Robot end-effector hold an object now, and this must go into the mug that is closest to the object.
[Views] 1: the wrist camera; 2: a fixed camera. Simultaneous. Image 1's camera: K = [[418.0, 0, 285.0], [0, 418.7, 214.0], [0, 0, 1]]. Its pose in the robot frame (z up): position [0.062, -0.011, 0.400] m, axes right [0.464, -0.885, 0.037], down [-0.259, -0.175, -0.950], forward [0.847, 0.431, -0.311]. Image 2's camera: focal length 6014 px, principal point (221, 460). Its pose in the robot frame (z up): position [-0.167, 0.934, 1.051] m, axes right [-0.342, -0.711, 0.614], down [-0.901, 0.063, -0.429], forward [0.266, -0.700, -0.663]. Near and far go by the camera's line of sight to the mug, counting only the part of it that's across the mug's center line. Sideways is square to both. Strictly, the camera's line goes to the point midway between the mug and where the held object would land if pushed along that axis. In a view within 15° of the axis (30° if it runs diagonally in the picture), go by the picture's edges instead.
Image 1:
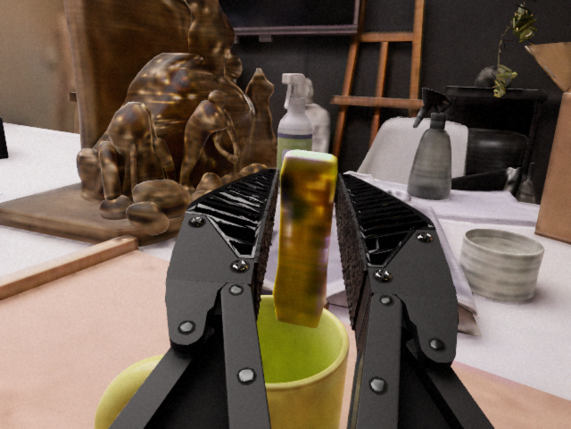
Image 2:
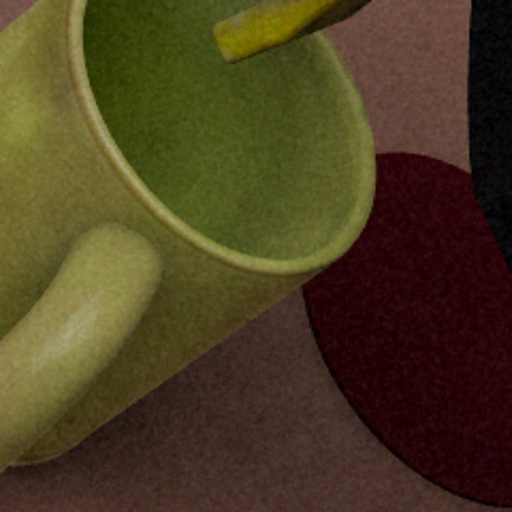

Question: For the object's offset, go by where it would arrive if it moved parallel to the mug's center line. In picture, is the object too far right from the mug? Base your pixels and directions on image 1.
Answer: Yes
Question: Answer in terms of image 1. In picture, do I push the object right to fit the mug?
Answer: No
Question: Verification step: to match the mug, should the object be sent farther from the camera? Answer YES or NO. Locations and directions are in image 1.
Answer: NO
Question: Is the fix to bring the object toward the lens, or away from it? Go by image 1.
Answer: Toward the lens, 8 mm.
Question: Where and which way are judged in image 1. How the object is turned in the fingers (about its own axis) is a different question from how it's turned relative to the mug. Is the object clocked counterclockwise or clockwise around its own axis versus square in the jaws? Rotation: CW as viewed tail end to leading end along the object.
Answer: Clockwise
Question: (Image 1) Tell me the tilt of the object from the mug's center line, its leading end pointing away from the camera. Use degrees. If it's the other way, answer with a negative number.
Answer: 12
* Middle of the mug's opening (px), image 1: (271, 332)
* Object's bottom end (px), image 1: (297, 320)
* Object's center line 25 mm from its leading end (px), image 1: (300, 283)
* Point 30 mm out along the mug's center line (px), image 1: (272, 278)
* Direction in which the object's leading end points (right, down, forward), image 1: [-0.04, 0.86, 0.51]
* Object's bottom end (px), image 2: (245, 35)
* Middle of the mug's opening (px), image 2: (228, 98)
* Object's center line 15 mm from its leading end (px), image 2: (300, 13)
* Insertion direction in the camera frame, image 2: [-0.61, 0.43, 0.66]
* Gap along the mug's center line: 3 mm
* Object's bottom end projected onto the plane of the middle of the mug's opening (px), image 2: (237, 42)
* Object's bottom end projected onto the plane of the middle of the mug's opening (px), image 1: (297, 325)
